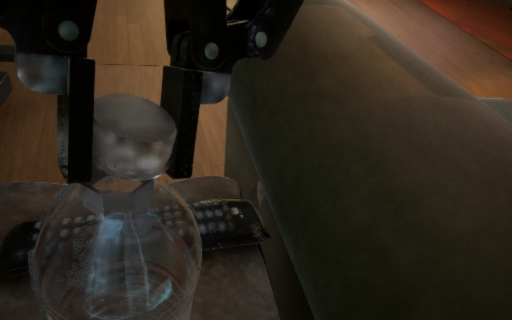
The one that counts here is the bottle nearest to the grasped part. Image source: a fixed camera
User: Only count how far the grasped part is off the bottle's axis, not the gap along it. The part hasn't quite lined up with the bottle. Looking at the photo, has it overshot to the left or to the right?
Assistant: It has overshot to the right.
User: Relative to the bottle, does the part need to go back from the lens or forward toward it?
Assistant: Forward toward the lens, 4 mm.
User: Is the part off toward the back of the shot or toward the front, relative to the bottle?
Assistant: Toward the back
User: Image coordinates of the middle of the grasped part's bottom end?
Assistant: (127, 150)
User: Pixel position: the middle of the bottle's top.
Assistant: (117, 171)
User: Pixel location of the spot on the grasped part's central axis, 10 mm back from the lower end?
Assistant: (134, 127)
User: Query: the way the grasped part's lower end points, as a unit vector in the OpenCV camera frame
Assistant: [-0.40, 0.75, 0.53]
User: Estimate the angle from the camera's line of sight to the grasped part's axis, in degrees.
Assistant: 53
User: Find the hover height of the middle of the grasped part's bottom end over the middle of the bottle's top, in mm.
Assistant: 6
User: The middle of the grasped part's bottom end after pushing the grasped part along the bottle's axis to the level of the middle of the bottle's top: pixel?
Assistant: (128, 163)
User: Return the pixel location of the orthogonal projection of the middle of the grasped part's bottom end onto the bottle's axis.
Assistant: (116, 158)
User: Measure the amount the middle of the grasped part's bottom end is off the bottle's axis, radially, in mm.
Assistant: 5
